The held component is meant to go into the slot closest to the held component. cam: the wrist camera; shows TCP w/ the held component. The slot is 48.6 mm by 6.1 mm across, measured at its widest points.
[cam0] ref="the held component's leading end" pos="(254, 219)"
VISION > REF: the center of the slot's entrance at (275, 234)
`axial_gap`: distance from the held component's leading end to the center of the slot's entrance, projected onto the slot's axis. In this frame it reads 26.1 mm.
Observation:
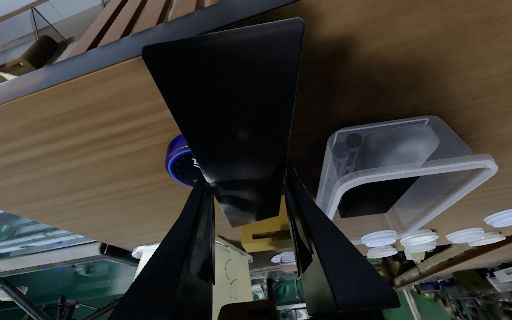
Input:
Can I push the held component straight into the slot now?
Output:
Not yet. Swing the held component's tail end 4 degrees left and 5 degrees away from the camera, pivoting on its leading end. Turn it 10 degrees clockwise, as seen from its tail end. Shift the held component 15.2 mm right and 10.8 mm toward the camera. Then push it straight in.
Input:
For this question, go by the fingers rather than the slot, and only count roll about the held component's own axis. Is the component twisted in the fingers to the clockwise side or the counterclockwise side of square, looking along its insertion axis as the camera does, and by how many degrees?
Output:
the counterclockwise side, 10 degrees
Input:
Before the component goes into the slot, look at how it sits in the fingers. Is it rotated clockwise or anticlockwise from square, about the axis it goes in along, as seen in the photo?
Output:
It's rotated anticlockwise from square.
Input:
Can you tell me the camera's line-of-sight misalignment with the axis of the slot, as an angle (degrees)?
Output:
17 degrees
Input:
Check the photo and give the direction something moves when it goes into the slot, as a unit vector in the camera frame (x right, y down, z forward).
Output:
[0.14, 0.57, 0.81]
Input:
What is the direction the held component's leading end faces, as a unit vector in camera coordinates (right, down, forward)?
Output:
[0.04, 0.52, 0.85]
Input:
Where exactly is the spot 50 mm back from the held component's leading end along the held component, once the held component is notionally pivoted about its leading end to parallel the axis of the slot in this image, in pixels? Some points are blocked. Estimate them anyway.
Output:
(245, 197)
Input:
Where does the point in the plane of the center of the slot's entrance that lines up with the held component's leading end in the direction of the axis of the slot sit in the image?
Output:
(258, 228)
